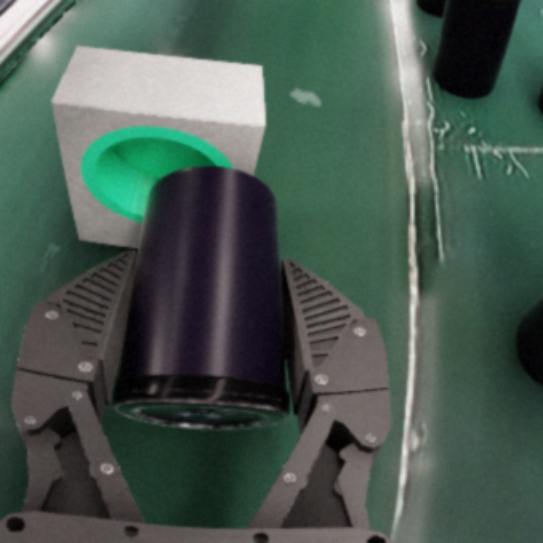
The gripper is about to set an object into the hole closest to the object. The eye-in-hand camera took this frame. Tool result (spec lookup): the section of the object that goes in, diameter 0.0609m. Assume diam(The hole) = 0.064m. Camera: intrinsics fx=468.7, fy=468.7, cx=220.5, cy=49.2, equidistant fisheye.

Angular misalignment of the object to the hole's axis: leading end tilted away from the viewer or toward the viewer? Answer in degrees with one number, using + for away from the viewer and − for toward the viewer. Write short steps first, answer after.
If it were straight, the object would be seen about 54° from end-on
It's seen about 55° from end-on
Its back end leans 55 - 54 = 1° away from the viewer, so its leading end points toward the viewer
So: -1
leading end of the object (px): [211, 206]
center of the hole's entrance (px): [158, 182]
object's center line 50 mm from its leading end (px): [206, 303]
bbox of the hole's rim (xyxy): [94, 137, 223, 219]
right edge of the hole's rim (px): [223, 190]
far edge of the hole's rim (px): [156, 218]
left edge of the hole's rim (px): [94, 173]
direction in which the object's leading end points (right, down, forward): [0.03, -0.58, 0.81]
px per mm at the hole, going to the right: 2.0
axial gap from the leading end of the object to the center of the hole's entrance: 12.7 mm
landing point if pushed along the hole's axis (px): [212, 185]
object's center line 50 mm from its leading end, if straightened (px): [206, 303]
